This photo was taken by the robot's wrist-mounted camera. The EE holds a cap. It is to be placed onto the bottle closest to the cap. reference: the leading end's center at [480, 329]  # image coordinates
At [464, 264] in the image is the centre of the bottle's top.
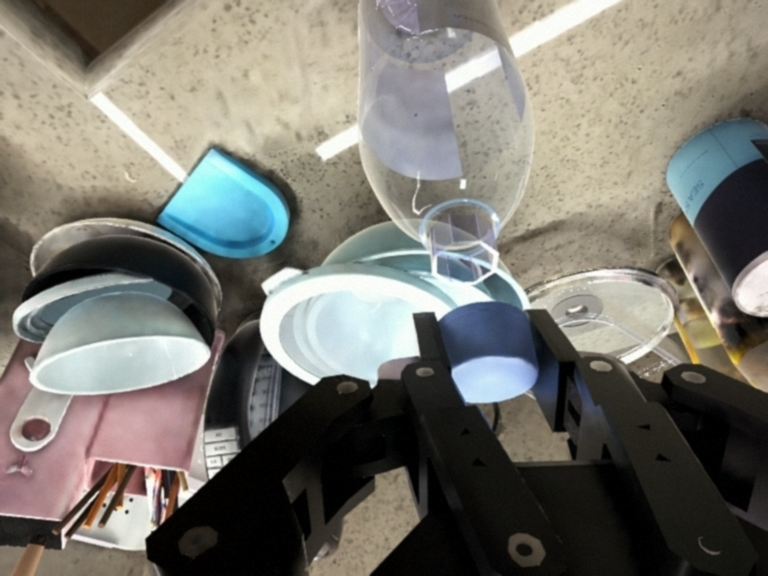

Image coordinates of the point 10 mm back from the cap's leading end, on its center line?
[485, 356]
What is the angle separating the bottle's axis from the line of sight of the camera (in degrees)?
48
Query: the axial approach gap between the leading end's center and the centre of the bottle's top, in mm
30
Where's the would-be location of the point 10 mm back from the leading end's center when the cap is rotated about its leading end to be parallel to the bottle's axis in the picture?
[485, 356]
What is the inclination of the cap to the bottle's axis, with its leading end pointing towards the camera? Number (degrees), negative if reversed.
1
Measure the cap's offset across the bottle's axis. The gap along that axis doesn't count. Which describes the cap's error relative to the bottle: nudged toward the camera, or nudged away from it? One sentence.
It's nudged toward the camera.
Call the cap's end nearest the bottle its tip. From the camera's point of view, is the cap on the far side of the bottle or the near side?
The near side
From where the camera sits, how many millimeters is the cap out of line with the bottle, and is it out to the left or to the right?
2 mm, to the right
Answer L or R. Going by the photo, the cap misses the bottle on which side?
R
